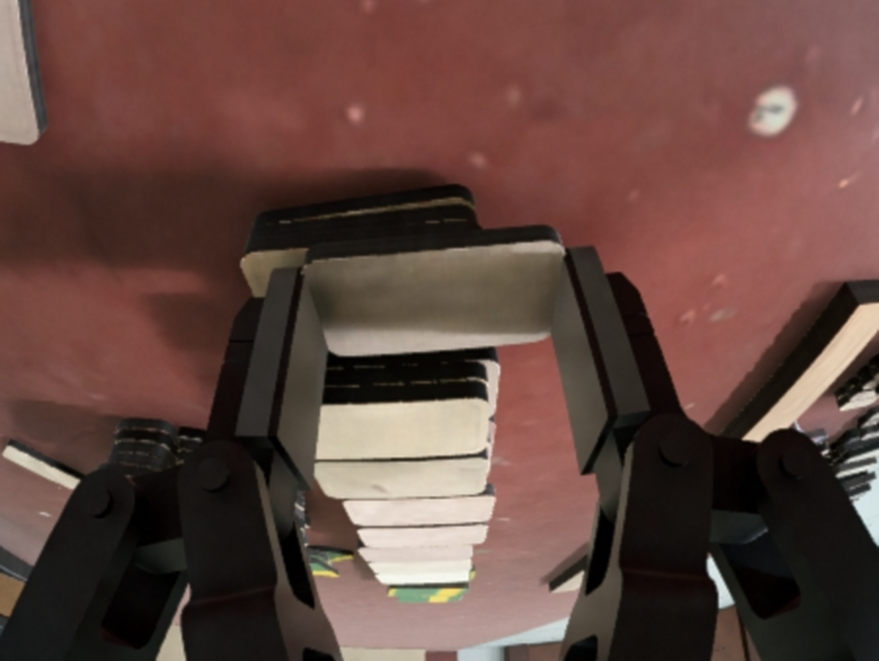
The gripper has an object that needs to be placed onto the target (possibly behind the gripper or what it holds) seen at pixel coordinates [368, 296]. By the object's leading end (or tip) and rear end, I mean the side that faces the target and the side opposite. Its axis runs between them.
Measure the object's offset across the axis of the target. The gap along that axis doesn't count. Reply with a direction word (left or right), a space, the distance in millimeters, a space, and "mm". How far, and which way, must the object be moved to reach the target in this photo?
left 13 mm
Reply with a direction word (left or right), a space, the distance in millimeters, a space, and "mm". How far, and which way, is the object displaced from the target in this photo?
right 13 mm
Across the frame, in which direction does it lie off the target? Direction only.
right
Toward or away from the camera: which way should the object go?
Away from the camera
